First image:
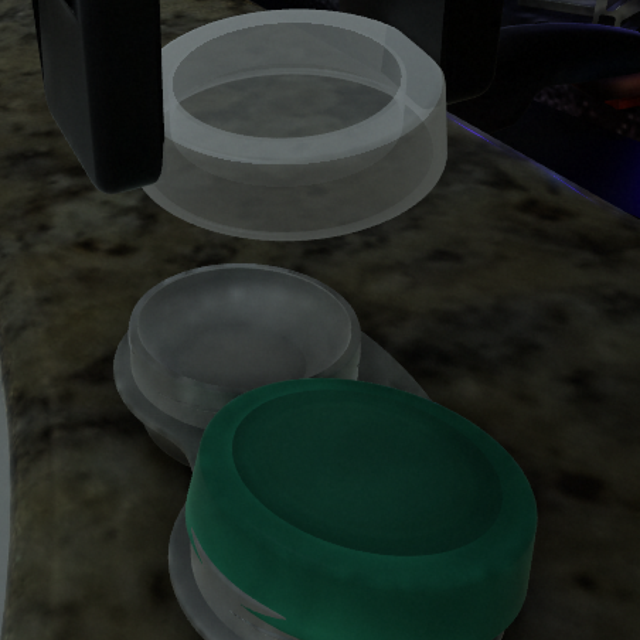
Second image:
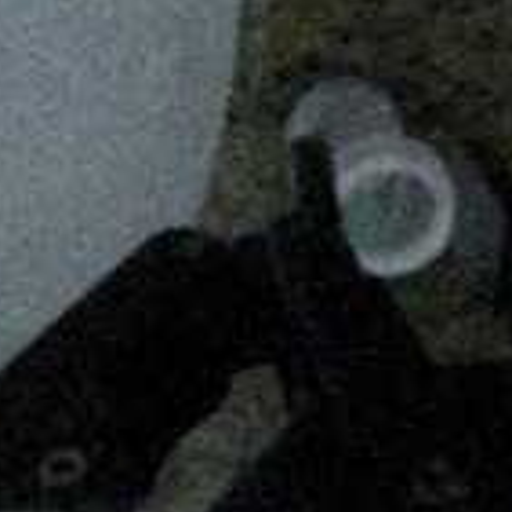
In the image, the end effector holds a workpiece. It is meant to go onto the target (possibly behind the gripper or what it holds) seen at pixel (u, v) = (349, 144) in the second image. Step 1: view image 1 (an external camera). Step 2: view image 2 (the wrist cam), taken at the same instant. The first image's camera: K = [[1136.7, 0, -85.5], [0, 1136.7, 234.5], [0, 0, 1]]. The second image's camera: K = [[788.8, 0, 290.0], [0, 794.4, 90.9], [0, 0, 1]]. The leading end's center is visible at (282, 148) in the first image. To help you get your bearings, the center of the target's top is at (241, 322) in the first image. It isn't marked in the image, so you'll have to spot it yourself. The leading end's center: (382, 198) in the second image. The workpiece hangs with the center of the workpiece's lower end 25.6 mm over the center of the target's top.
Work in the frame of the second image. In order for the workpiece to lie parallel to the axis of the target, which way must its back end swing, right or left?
Right
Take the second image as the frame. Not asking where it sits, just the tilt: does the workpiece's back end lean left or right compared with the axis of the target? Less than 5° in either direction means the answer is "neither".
neither
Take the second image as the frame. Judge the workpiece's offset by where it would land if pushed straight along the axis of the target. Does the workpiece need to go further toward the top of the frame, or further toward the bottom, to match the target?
Further toward the top
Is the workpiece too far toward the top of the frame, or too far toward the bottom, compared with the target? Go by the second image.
Too far toward the bottom
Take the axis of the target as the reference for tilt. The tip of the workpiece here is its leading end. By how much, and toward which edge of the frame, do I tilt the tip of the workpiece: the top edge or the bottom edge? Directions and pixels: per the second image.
6.5° toward the bottom edge
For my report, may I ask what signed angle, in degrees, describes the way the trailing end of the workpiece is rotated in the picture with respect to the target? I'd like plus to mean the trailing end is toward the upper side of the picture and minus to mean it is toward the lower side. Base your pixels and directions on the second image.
-6.5°
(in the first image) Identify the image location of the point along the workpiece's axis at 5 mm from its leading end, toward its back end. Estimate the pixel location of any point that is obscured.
(283, 108)
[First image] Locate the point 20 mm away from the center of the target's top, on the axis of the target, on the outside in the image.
(242, 178)
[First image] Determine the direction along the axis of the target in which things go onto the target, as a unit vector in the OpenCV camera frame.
[0.14, 0.85, 0.51]
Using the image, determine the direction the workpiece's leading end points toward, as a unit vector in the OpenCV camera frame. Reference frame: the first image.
[0.19, 0.78, 0.60]
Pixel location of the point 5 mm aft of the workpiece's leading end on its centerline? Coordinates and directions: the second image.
(386, 209)
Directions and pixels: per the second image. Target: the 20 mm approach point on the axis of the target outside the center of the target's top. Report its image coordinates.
(366, 170)
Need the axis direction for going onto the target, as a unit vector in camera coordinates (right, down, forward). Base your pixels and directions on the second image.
[-0.13, -0.24, 0.96]
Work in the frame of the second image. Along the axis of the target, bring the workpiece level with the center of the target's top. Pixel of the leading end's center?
(358, 161)
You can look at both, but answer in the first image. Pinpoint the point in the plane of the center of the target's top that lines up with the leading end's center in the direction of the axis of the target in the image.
(277, 340)
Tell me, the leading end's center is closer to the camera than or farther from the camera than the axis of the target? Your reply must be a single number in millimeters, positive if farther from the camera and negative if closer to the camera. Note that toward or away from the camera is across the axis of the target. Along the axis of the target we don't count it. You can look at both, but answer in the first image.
-3
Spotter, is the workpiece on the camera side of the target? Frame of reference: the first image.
Yes
